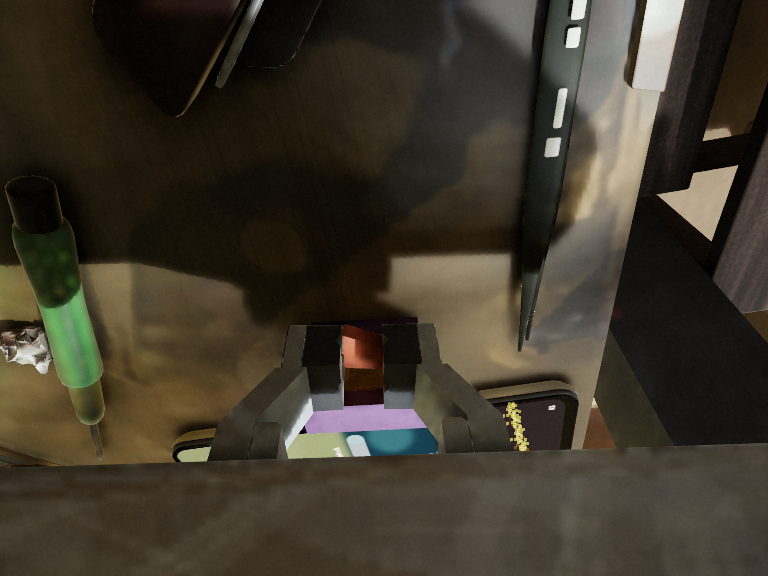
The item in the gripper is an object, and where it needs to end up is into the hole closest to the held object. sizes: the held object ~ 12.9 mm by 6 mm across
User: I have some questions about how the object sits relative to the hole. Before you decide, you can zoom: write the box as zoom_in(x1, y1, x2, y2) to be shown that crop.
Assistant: zoom_in(310, 290, 430, 410)
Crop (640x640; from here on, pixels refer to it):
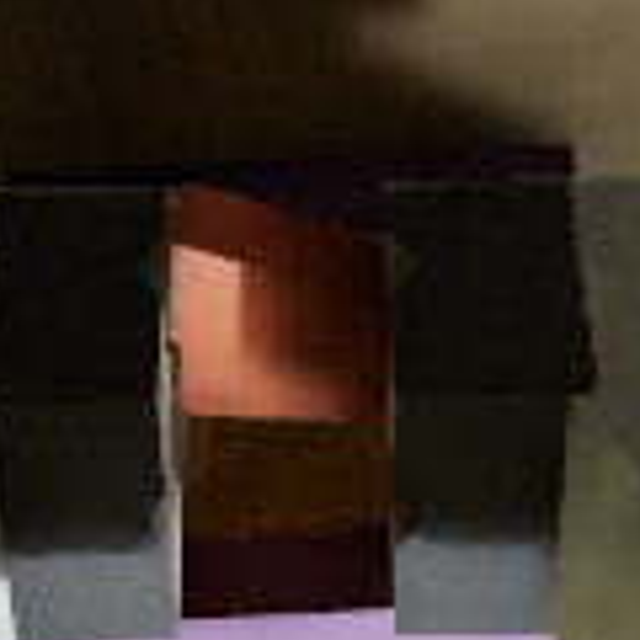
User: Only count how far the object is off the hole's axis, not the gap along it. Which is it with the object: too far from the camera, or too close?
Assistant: Too far from the camera, 1.9 mm.
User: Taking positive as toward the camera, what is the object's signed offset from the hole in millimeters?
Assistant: -1.9 mm
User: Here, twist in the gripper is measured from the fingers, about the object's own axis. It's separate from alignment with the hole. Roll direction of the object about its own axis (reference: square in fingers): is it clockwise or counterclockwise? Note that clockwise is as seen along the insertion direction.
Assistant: clockwise
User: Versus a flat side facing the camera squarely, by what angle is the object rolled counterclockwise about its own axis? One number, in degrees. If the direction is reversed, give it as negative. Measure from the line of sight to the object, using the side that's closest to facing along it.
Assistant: -13
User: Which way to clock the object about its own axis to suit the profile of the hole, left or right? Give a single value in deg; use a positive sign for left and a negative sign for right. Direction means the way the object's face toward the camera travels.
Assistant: -7
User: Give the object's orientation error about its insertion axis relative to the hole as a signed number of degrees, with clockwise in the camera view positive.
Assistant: 7°
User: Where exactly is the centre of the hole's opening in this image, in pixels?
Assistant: (325, 437)
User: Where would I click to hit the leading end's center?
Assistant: (288, 387)
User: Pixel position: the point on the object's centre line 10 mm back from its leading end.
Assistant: (271, 265)
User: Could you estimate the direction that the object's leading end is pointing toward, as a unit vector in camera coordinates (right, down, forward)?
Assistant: [0.06, 0.75, 0.65]
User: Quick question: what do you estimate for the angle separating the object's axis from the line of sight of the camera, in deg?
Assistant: 40°
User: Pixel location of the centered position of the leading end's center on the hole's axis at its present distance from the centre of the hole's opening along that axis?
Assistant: (322, 411)
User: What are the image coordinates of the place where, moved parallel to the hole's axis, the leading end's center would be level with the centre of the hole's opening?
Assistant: (291, 413)
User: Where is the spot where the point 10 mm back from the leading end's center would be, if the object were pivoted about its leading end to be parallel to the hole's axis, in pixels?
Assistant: (274, 266)
